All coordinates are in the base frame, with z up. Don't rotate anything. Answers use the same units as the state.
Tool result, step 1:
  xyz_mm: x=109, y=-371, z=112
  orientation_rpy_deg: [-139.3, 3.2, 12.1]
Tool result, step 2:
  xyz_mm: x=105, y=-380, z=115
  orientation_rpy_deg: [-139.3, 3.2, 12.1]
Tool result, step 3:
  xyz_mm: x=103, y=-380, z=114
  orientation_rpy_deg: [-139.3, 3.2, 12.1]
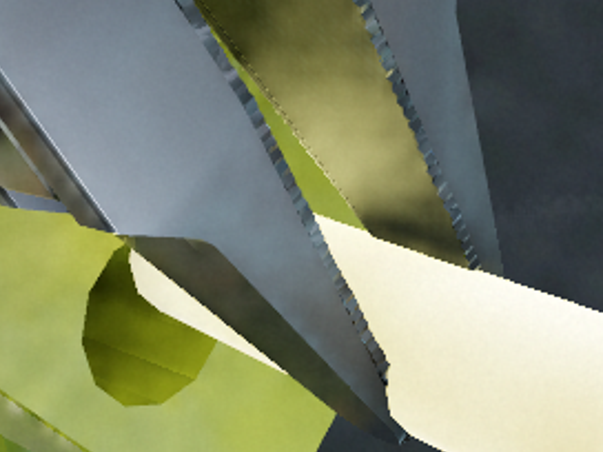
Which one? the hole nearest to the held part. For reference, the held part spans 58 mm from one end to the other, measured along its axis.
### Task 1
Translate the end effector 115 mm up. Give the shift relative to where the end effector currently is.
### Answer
x=0, y=0, z=115
